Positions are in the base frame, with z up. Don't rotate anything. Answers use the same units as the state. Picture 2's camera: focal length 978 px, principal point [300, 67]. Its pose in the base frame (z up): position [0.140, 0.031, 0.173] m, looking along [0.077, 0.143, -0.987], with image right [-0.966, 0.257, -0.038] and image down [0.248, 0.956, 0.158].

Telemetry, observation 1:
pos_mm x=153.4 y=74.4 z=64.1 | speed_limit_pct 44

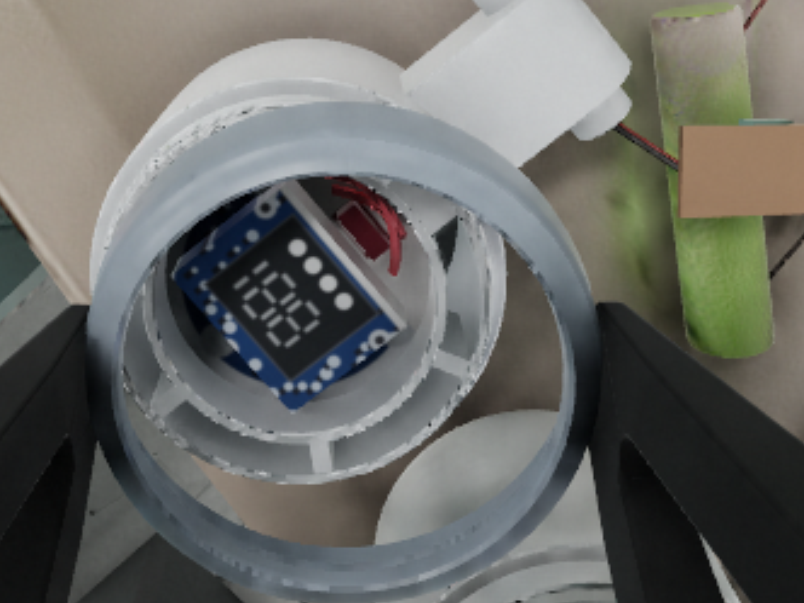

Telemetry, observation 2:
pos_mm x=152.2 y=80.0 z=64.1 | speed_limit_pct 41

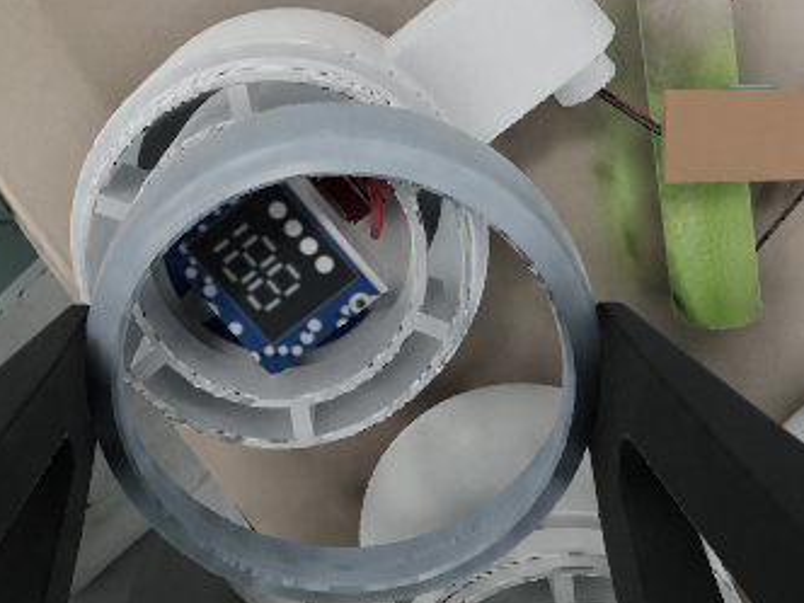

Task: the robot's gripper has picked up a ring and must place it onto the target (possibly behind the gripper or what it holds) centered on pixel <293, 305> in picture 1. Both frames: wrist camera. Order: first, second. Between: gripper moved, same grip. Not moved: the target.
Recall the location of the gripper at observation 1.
x=153.4 y=74.4 z=64.1
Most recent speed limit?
41%
